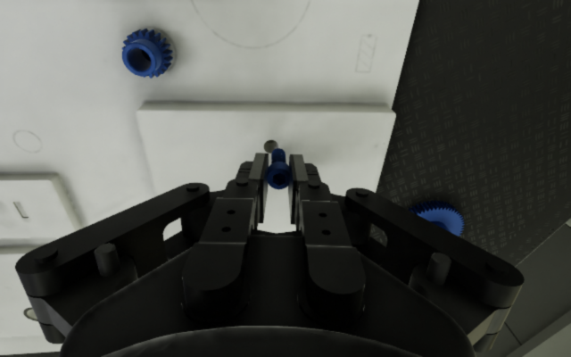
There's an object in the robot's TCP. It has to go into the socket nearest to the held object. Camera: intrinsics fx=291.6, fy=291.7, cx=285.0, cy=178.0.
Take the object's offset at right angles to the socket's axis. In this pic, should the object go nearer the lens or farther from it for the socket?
Nearer
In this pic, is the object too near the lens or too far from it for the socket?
Too far
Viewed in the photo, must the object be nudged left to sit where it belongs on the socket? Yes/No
Yes
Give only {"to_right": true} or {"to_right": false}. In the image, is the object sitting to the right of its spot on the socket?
{"to_right": true}
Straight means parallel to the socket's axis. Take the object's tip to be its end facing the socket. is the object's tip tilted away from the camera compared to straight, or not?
yes
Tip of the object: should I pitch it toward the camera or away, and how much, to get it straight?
Toward, 3°
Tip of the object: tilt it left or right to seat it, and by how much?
Left by 3°
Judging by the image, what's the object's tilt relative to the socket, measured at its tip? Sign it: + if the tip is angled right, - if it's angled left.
3°
